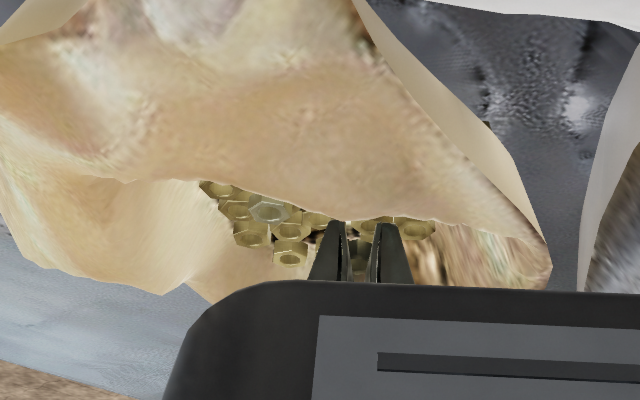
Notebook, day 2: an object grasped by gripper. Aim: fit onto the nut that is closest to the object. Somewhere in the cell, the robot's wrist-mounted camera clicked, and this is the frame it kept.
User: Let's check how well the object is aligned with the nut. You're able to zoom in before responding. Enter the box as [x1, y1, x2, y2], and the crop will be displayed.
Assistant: [270, 150, 470, 350]
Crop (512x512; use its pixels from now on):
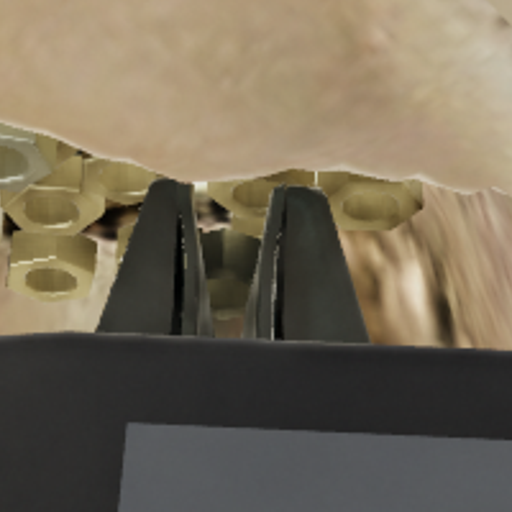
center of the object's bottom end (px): (223, 253)
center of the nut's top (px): (127, 180)
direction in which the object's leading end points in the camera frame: [0.05, -0.83, 0.55]
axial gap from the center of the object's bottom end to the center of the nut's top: 8.6 mm
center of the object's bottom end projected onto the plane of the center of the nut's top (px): (226, 164)
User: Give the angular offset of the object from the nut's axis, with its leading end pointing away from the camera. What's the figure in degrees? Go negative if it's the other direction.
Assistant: -0.3
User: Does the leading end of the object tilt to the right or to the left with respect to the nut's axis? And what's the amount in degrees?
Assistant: 0.1° right
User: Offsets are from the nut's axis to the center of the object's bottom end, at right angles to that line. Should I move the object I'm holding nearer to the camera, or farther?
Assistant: I should move it farther.
